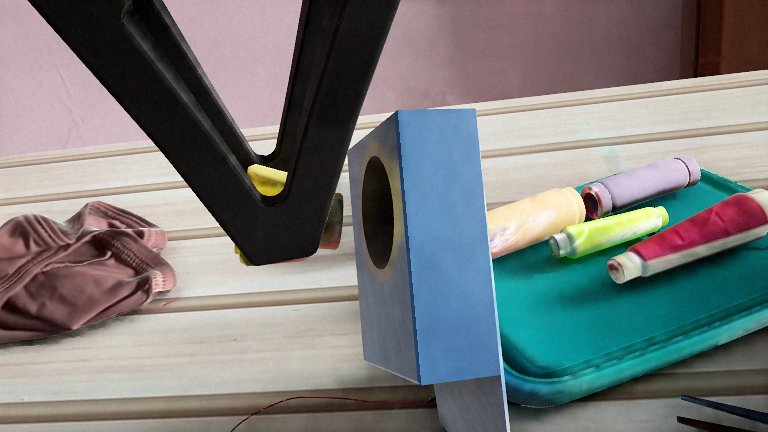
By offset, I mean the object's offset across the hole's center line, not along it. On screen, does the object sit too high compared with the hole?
No
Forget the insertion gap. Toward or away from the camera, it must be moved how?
Toward the camera
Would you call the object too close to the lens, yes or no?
No
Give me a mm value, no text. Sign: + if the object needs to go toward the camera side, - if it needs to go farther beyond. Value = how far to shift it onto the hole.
1.6
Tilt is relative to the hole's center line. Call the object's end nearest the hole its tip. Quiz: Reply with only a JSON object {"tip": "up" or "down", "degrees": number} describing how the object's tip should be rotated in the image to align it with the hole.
{"tip": "up", "degrees": 7}
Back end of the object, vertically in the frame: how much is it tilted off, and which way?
7°, up
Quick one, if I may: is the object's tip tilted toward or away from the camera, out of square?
Toward
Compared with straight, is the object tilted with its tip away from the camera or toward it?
It's tilted with its tip toward the camera.
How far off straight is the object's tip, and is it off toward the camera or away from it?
6°, toward the camera
